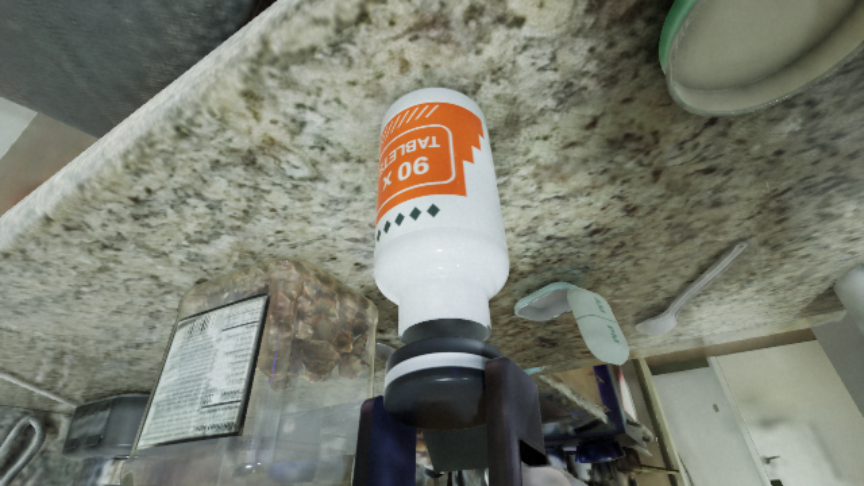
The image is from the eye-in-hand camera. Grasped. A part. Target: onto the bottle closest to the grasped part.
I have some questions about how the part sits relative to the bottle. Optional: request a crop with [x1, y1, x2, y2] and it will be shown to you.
[330, 310, 500, 480]
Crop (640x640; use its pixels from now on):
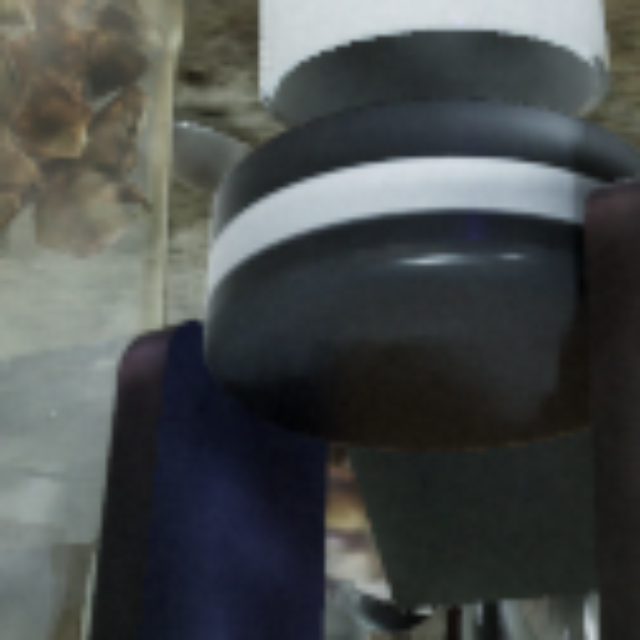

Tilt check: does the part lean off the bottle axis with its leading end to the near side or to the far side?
Far side

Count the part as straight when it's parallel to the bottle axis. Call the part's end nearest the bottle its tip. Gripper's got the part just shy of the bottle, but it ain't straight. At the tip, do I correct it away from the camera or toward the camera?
Toward

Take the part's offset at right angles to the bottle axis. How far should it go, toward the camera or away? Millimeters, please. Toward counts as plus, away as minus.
+4.1 mm

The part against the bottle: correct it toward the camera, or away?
toward the camera
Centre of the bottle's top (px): [435, 93]
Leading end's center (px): [438, 211]
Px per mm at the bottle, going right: 11.1
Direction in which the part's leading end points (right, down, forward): [-0.02, -0.72, 0.69]
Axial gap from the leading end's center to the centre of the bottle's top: 9.5 mm
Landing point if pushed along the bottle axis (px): [432, 109]
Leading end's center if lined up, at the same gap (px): [441, 197]
